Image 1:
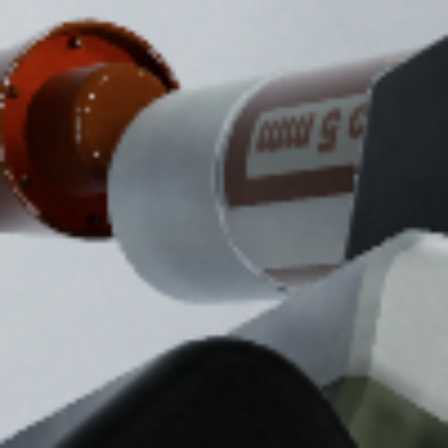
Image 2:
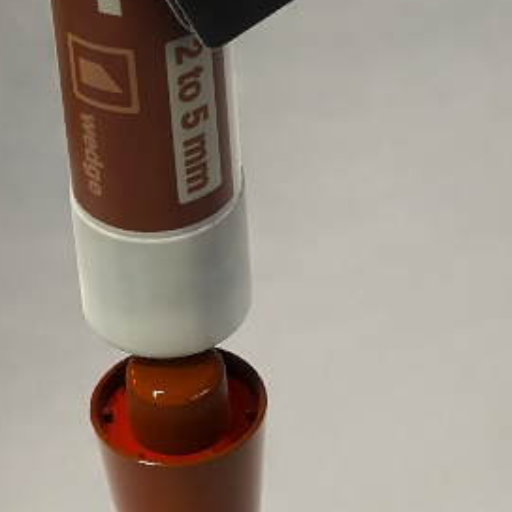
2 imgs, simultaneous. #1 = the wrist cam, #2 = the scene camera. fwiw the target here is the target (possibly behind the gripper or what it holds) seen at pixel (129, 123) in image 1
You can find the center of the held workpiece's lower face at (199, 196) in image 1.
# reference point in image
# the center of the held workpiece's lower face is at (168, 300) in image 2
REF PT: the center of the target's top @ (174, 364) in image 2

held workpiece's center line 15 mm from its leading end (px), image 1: (301, 183)
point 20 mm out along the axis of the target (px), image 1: (266, 98)
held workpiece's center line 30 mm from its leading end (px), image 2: (147, 79)
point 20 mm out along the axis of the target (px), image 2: (158, 219)
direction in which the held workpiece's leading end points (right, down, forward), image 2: [0.06, 0.72, 0.70]
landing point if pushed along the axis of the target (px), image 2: (169, 310)
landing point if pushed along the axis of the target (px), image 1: (190, 197)

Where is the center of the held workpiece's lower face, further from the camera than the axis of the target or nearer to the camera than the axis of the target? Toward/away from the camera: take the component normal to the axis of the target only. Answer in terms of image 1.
further

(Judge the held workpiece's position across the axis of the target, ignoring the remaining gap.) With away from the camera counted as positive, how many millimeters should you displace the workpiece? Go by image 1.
-4.9 mm

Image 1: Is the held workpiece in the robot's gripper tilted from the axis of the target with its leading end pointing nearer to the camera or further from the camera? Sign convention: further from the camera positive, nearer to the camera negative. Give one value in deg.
+1
